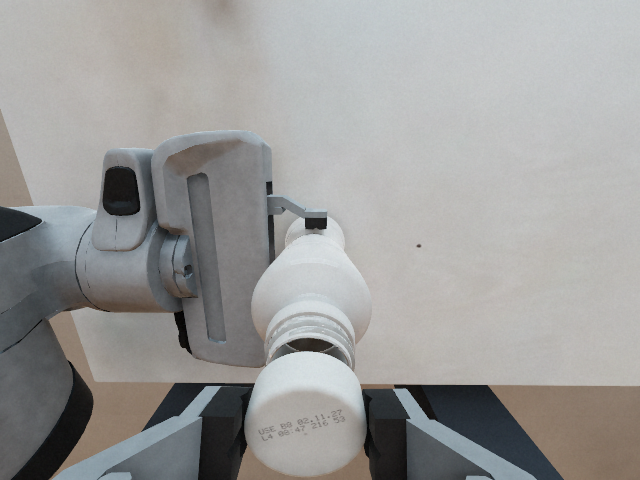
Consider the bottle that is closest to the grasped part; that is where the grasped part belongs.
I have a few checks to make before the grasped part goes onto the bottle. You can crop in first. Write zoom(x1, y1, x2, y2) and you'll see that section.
zoom(230, 270, 400, 440)
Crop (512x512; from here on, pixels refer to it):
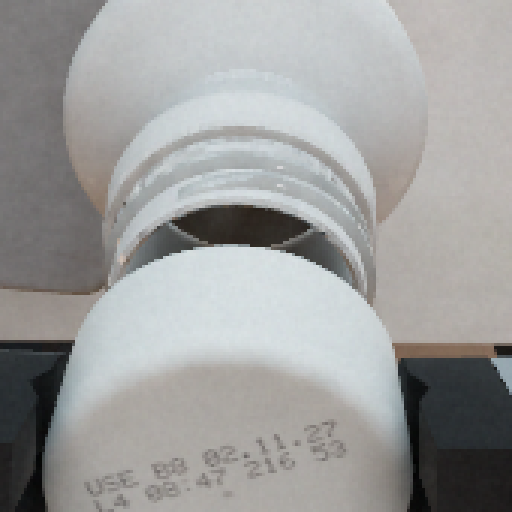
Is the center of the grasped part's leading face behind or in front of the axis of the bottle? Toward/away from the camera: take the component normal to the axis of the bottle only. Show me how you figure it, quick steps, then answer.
Leading end at (233, 379), bottle at (237, 306)
Gap along the axis ≈ 6.4 mm
Pushed straight on, it lands at (235, 331)
Its miss has a component of 25.8 px away from the viewer
Scale that way ≈ 6.19 px/mm
Offset = 25.8 / 6.19 = 4.2 mm
Final answer: behind
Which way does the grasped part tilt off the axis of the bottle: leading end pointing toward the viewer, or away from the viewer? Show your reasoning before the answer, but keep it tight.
Leading end at (233, 379)
10 mm back along its center line: (228, 468)
If it were straight, that would be at (229, 471)
The difference has a component of 2.5 px toward the viewer
At about 6.95 px/mm, that's 2.5 / 6.95 = 0.4 mm
Its back end leans asin(0.4 / 10) = 2° that way, so its leading end points away from the viewer
Final answer: away
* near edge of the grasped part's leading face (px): (240, 242)
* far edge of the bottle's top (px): (233, 405)
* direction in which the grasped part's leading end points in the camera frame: [0.00, -0.24, 0.97]
